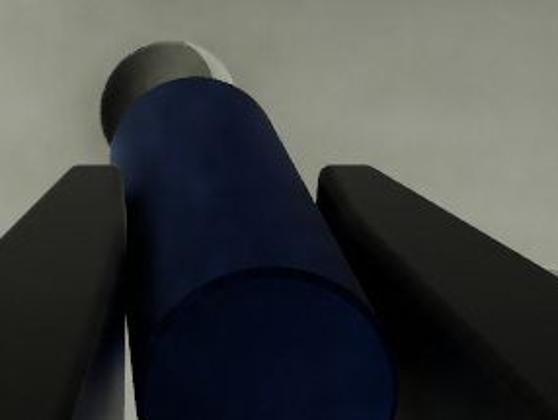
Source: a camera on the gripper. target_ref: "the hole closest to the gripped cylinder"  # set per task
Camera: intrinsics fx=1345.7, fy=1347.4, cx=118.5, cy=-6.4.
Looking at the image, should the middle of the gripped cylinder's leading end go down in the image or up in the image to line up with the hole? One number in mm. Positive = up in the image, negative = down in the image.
0

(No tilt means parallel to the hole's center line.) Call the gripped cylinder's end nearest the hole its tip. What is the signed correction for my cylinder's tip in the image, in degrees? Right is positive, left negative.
-5°

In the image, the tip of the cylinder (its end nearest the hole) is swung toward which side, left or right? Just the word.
right

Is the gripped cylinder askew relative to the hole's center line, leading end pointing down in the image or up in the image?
Up

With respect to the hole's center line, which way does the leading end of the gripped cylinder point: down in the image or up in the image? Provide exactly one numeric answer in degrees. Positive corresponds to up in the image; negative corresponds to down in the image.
8

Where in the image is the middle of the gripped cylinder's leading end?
(193, 157)

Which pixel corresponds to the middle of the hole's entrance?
(169, 110)

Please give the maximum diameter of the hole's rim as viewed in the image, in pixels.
139 px

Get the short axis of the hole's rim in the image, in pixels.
133 px

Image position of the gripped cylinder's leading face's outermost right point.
(277, 158)

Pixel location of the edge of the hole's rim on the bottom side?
(169, 179)

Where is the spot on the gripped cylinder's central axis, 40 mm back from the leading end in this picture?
(249, 333)

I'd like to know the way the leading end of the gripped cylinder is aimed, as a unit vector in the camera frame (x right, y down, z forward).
[-0.04, -0.18, 0.98]

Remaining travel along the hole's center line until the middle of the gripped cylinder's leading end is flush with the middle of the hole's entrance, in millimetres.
Hard to tell from nearly end-on: roughly 20 to 37 mm. A side view would settle it.

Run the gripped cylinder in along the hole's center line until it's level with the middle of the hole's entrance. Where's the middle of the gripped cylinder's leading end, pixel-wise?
(144, 113)

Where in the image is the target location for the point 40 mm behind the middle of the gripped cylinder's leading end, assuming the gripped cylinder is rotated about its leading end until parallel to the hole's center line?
(300, 254)

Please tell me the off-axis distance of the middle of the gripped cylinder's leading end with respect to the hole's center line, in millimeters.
3 mm

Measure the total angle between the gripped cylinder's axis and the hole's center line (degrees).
9 degrees
